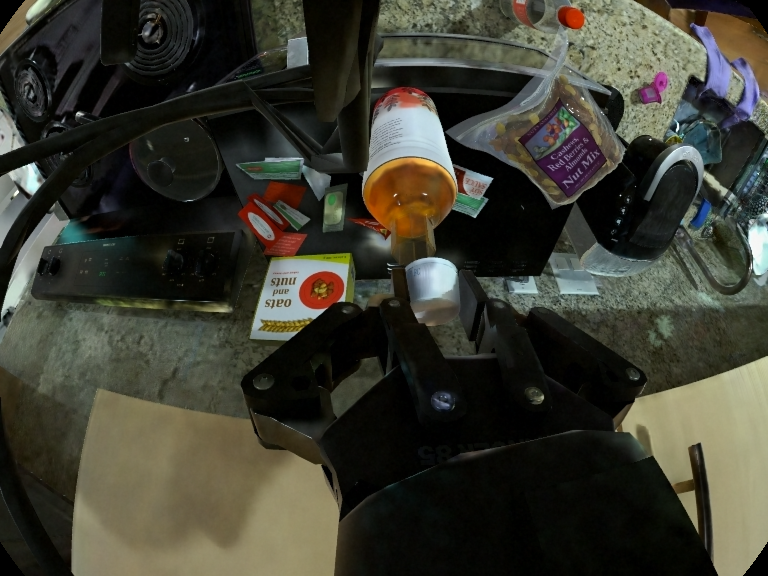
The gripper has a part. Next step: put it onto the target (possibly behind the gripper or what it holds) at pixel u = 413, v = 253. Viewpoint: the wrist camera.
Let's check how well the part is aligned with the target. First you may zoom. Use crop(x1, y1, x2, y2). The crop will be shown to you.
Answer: crop(360, 200, 480, 320)
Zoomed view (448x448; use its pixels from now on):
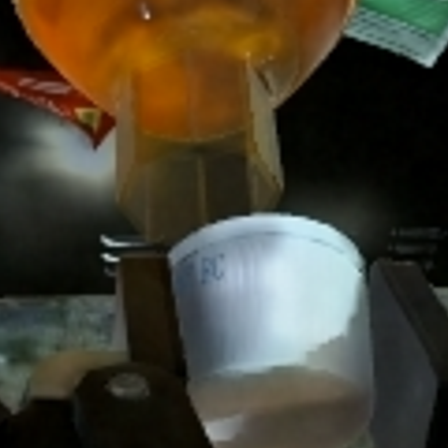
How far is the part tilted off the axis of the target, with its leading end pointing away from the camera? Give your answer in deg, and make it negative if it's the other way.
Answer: -1
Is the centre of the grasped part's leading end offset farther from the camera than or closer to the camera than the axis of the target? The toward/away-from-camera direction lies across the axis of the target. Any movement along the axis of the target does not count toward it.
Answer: farther
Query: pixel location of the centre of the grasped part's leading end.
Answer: [261, 280]
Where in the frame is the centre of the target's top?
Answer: [199, 198]
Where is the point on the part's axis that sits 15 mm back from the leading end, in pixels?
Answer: [266, 366]
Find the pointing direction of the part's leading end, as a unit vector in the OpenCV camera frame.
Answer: [0.04, -0.82, 0.57]
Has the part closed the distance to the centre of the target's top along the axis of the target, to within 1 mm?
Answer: no
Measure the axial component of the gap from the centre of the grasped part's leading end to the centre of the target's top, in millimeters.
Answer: 13.7
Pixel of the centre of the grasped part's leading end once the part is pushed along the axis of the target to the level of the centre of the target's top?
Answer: [253, 211]
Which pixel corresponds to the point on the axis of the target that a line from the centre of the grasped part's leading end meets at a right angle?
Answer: [205, 268]
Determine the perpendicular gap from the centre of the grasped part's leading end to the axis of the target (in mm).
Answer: 9.0
